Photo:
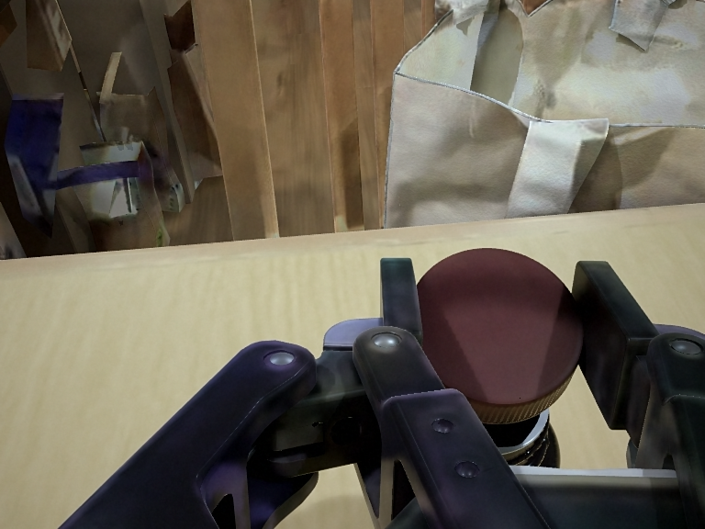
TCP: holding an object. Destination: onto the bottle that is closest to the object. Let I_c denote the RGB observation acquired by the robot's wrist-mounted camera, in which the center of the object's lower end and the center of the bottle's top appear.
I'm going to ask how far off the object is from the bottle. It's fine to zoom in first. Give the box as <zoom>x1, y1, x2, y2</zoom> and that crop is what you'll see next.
<zoom>320, 179, 670, 529</zoom>
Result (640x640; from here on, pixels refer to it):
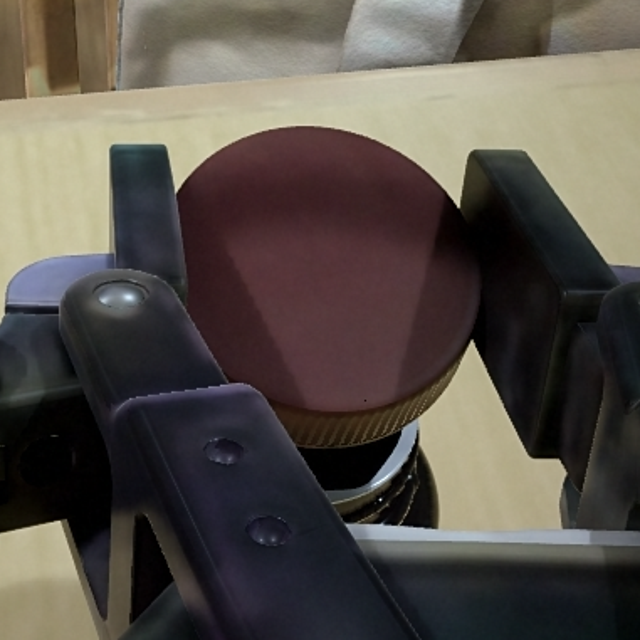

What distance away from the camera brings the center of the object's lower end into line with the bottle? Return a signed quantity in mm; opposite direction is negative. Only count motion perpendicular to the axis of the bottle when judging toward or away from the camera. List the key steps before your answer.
Leading end at (306, 295), bottle at (296, 400)
Gap along the axis ≈ 25.6 mm
Pushed straight on, it lands at (292, 415)
Its miss has a component of 15.7 px toward the camera
Scale that way ≈ 5.49 px/mm
Offset = 15.7 / 5.49 = 2.9 mm
Answer: 2.9

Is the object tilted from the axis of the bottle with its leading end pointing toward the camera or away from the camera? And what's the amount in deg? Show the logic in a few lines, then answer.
If it were straight, the object would be seen about 43° from end-on
It's seen about 27° from end-on
Its tail end leans 43 - 27 = 16° toward the camera, so its leading end points away from the camera
Answer: Away, 16°
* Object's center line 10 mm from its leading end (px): (319, 261)
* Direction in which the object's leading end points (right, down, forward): [0.00, 0.52, 0.85]
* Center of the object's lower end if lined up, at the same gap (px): (310, 280)
